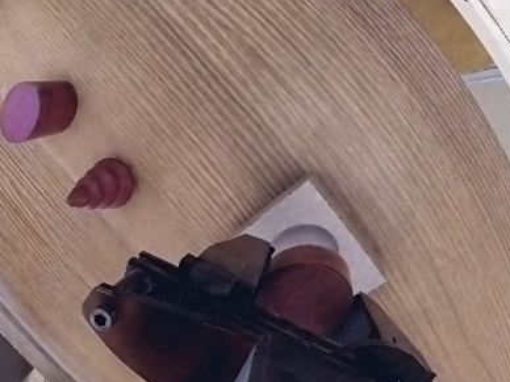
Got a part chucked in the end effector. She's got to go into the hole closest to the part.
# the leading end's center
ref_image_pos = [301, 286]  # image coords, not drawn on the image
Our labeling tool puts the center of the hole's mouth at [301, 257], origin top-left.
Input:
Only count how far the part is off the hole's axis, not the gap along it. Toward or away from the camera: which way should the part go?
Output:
Away from the camera

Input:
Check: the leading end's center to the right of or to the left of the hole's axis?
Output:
Right

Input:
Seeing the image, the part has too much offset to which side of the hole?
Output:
The right

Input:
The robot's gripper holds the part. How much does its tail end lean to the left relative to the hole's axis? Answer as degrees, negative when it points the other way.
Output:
-1.1

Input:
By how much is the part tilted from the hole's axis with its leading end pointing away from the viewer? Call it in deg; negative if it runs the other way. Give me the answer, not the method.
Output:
-0.2

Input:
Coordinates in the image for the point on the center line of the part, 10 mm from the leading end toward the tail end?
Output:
[300, 299]

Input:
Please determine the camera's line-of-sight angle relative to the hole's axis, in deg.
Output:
23.5

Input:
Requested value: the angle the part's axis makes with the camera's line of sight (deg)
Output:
28.2

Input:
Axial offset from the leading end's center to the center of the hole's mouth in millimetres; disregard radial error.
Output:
55.0 mm

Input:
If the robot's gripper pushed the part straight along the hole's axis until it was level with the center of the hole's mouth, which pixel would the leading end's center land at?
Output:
[310, 239]

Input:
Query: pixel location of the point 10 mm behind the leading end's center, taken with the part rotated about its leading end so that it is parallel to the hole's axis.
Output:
[299, 299]

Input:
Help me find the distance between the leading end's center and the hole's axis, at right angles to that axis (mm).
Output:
12.2
